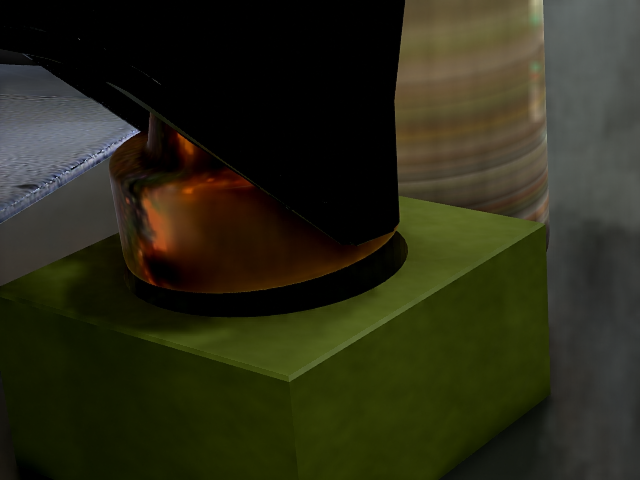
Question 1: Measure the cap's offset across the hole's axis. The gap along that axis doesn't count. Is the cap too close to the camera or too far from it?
Too far
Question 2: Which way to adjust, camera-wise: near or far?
Near.
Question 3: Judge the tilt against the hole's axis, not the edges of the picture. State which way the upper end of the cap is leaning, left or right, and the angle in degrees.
Left, 3 degrees
